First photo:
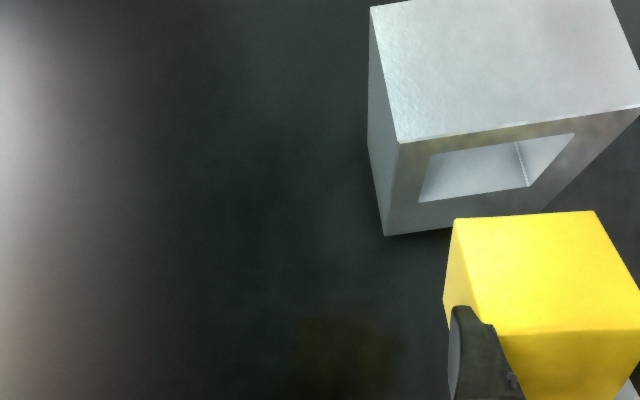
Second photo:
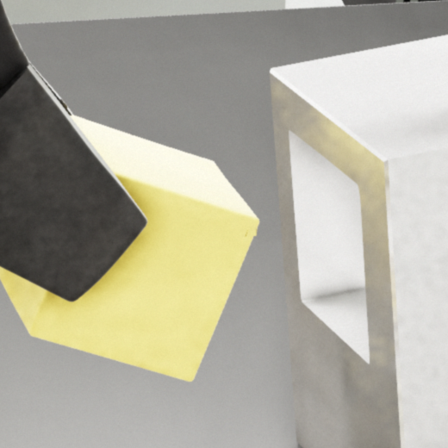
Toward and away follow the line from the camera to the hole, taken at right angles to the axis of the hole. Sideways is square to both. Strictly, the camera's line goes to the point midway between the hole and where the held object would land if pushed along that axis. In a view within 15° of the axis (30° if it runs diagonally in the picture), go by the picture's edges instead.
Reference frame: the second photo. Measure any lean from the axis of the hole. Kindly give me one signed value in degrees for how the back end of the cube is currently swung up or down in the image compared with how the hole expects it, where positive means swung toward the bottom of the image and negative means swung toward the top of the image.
-27°
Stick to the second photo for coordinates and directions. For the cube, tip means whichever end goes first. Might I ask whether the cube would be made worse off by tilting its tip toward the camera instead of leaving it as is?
No
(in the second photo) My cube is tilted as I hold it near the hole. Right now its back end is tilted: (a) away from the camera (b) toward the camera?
b
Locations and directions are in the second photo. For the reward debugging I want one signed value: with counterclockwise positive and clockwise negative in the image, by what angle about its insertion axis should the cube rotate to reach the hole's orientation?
2°
